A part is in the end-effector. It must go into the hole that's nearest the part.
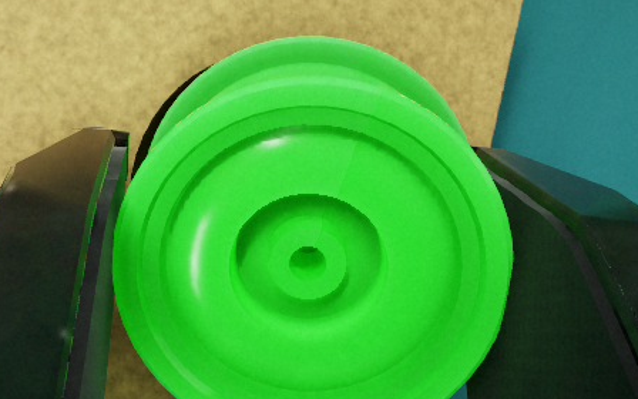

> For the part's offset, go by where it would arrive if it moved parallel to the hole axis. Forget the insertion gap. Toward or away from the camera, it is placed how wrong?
Too much toward the camera
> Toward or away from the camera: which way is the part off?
Toward the camera
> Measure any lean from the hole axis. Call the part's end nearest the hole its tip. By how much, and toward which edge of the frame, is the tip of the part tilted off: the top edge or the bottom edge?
18° toward the top edge
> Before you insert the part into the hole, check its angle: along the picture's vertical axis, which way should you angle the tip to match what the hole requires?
Down
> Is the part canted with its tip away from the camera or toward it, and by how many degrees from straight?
Tip away from the camera, 23°
